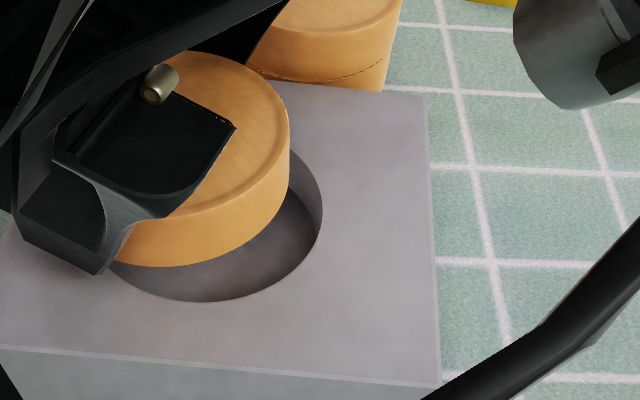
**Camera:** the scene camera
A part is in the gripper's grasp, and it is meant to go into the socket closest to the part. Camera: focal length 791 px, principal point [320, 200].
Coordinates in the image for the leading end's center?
[172, 174]
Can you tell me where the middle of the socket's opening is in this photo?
[205, 203]
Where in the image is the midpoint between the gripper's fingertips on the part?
[139, 158]
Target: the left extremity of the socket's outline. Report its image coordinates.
[84, 208]
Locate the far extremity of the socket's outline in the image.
[200, 121]
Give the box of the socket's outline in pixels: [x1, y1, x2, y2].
[84, 121, 322, 302]
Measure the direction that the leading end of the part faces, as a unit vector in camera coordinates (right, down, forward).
[-0.03, 0.67, 0.74]
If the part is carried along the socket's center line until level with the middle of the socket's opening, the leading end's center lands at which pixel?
[173, 187]
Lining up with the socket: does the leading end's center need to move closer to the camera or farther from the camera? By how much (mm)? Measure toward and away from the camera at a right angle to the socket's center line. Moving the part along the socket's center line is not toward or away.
Closer, 6.2 mm
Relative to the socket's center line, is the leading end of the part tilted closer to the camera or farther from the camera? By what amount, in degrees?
Closer, 2 degrees
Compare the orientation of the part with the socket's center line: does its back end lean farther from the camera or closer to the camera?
Farther
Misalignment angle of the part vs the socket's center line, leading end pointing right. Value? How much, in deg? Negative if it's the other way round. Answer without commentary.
3
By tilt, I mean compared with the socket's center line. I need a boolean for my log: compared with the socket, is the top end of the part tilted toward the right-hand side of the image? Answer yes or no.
no
